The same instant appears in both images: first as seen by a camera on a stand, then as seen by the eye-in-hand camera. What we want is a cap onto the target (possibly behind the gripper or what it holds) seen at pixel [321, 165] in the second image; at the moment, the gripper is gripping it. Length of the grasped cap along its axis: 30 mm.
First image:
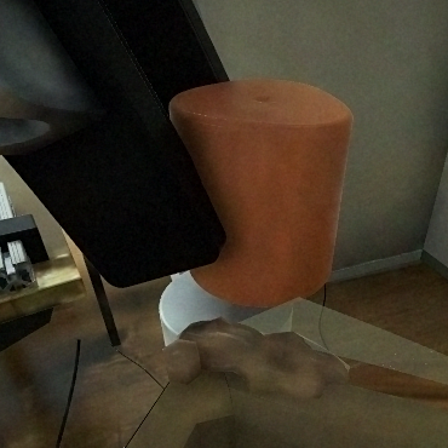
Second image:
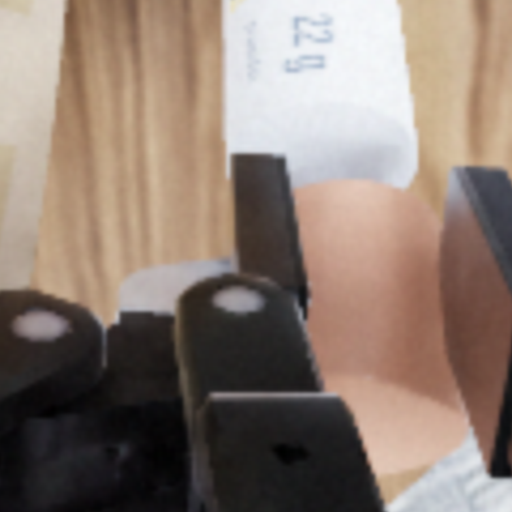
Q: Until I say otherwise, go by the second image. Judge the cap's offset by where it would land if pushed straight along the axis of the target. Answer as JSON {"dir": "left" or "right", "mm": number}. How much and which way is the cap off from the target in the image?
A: {"dir": "right", "mm": 2.1}
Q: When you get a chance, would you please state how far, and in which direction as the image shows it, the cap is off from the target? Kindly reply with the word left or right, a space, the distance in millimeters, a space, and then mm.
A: right 2.1 mm
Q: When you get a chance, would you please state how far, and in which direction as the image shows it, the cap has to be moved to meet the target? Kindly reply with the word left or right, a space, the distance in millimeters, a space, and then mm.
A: left 2.1 mm
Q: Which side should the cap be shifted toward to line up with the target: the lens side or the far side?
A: the lens side
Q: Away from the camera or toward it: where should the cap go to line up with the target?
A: Toward it
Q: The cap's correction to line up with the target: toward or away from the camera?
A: Toward
